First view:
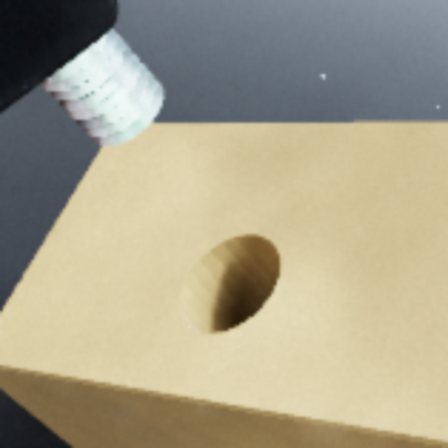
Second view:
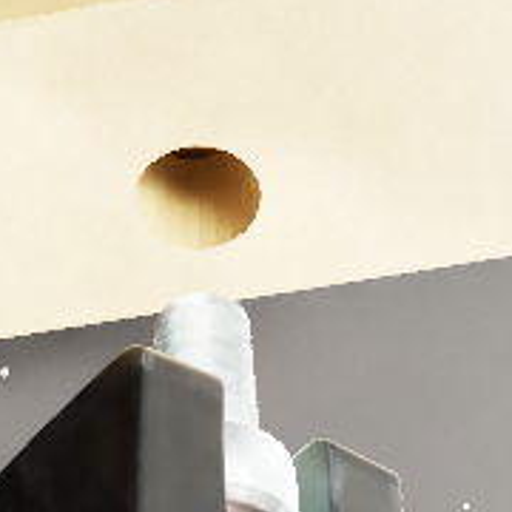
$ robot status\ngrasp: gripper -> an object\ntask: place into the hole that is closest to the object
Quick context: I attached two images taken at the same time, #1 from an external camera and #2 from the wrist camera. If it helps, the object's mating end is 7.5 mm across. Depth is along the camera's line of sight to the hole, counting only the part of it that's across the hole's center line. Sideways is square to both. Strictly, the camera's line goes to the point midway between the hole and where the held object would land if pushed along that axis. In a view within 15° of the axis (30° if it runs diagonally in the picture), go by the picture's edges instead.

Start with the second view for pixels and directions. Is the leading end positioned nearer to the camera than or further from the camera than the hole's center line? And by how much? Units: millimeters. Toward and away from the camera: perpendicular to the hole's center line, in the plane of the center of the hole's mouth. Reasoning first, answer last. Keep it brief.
The second view: leading end at (201, 329), hole at (197, 198)
The first view: leading end at (126, 111), hole at (230, 282)
Let g be the gap along the axis, d the offset away from the second view's camera, and s the offset to the right in the second view
s ≈ -0.2 mm
In the second view it looks 10.3 mm out along the axis: 0.6 g + 0.8 d = 10.3
In the first view it looks 17.2 mm out along the axis: 0.74 g - 0.26 d - 0.62 s = 17.2
Solving: g = 21.8 mm, d = -3.5 mm
Final answer: 3.5 mm nearer
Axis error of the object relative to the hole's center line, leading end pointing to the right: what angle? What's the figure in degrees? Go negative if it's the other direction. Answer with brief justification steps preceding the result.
Leading end at (201, 329)
10 mm back along its center line: (207, 416)
If it were straight, that would be at (206, 413)
The difference has a component of 1.3 px to the right
At about 13.2 px/mm, that's 1.3 / 13.2 = 0.1 mm
Its back end leans asin(0.1 / 10) = 1° that way, so its leading end points to the left
Final answer: -1
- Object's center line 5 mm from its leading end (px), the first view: (94, 75)
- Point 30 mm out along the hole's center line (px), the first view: (50, 80)
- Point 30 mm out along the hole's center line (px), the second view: (209, 430)
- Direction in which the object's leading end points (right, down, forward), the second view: [-0.03, -0.68, 0.74]
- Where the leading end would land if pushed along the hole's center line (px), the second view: (193, 166)
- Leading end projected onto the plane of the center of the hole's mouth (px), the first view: (246, 252)
